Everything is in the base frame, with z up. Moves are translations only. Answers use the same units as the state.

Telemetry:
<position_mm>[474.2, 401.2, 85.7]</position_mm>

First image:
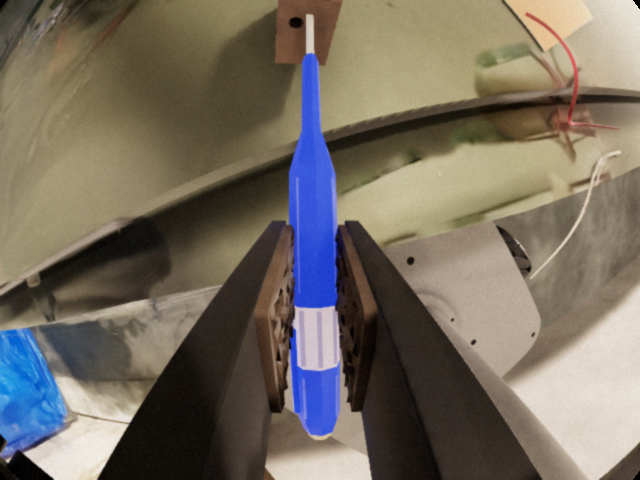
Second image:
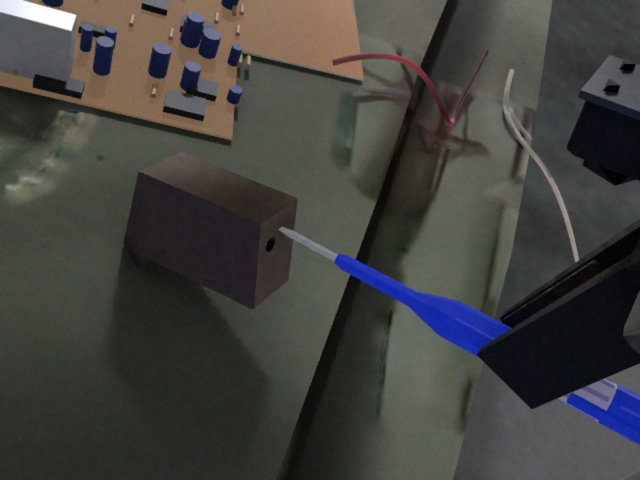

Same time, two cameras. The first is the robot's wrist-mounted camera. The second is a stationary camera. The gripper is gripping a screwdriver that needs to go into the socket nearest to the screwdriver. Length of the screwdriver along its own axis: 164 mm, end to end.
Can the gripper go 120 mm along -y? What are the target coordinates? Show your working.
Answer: Now at [474.2, 401.2, 85.7]
Move by [0.0, -120.0, 0.0]
x: 474.2 + 0.0 = 474.2
y: 401.2 - 120.0 = 281.2
z: 85.7 + 0.0 = 85.7
Answer: [474.2, 281.2, 85.7]
